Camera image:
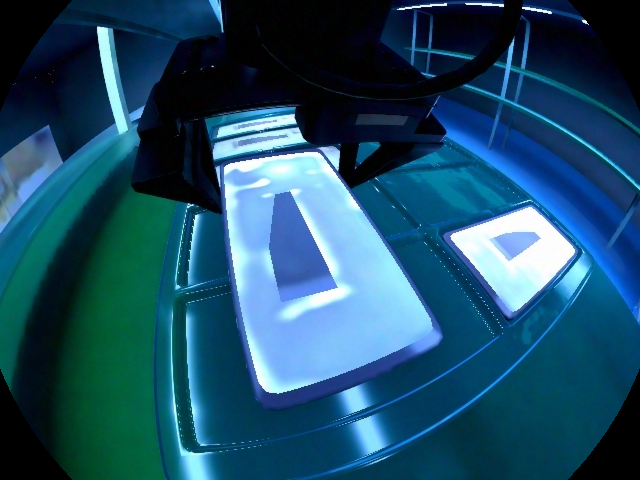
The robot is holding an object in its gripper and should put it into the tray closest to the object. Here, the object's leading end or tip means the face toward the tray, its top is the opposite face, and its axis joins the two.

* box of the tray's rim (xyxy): [189, 172, 501, 450]
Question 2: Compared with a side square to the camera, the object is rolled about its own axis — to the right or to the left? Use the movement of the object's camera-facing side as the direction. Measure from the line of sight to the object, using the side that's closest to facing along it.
right
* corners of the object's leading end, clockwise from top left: (220, 165), (319, 151), (443, 342), (262, 415)
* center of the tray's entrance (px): (310, 260)
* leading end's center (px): (300, 229)
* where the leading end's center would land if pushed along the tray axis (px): (303, 259)
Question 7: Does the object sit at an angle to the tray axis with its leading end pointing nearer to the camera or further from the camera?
further
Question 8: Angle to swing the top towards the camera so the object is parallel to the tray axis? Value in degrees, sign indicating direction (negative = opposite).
-5
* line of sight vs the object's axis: 44 deg
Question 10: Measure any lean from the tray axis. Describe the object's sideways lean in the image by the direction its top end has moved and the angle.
Right, 5°
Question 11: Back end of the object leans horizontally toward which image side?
Right
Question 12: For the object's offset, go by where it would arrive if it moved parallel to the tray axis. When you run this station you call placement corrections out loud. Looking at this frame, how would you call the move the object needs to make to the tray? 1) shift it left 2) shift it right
2
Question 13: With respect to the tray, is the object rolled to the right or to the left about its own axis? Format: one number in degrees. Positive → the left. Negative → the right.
-2
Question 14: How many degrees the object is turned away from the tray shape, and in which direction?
2° counterclockwise
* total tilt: 7 deg
